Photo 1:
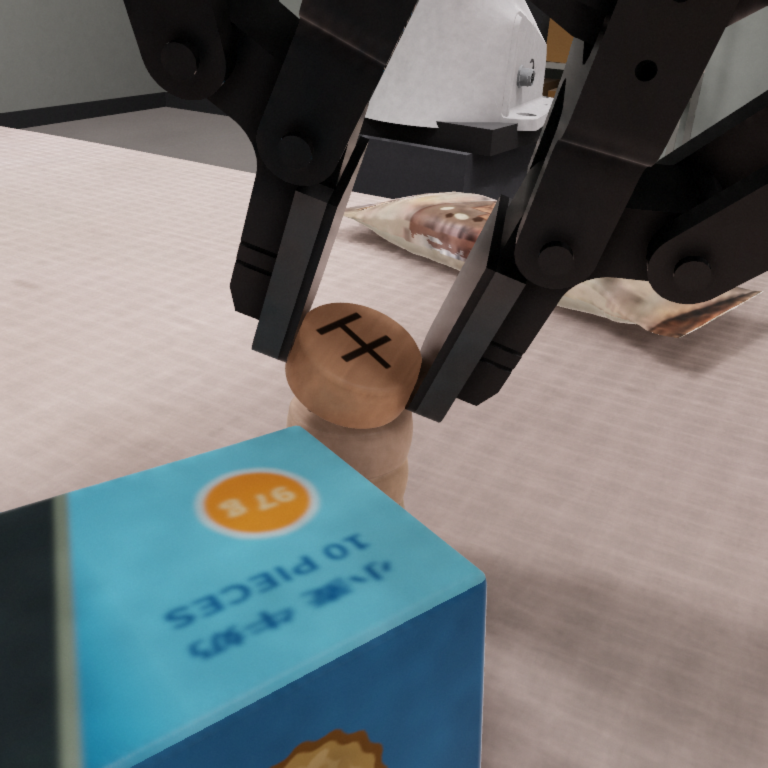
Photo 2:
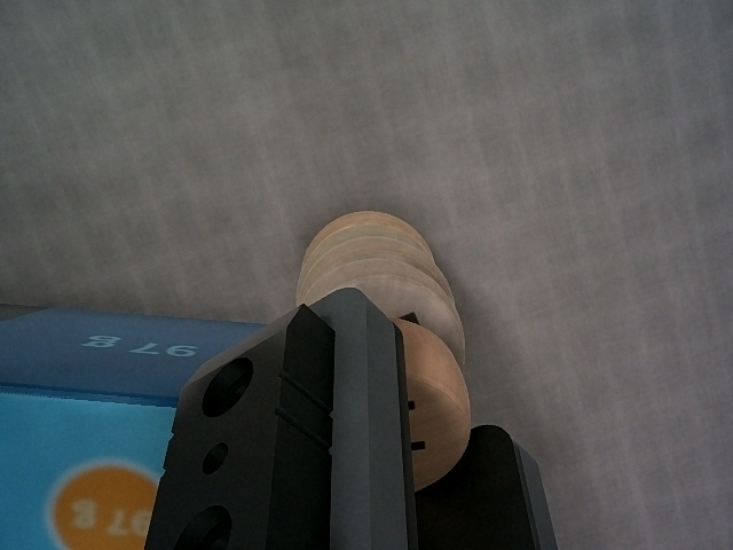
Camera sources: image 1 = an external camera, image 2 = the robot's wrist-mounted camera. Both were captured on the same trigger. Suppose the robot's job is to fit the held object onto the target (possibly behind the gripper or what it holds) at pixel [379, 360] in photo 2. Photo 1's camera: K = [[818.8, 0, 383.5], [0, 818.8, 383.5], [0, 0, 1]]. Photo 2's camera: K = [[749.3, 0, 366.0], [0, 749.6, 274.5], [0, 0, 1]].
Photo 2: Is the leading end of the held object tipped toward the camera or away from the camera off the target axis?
toward
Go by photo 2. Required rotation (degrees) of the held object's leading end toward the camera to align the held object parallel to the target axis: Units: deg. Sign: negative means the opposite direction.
-23
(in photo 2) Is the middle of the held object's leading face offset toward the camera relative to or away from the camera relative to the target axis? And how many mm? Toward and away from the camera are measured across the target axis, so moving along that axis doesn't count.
0 mm
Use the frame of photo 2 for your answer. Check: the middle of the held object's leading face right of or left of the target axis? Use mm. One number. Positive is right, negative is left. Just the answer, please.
-2
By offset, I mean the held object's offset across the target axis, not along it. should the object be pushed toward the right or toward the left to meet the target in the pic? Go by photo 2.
toward the right
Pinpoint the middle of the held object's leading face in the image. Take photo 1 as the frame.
(345, 383)
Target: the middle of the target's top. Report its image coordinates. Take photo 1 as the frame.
(350, 404)
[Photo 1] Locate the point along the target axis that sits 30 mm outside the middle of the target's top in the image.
(357, 258)
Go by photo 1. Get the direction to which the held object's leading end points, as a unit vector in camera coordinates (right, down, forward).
[-0.33, 0.69, 0.65]
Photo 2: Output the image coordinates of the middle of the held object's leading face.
(365, 381)
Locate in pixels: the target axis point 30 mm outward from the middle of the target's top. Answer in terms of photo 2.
(402, 472)
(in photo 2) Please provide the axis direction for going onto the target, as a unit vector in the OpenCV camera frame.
[-0.06, -0.27, 0.96]
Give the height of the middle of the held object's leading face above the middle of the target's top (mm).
6 mm
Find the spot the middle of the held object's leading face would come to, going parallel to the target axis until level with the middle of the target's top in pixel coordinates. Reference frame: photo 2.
(363, 365)
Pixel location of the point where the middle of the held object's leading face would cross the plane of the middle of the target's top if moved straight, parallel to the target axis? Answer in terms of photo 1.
(344, 409)
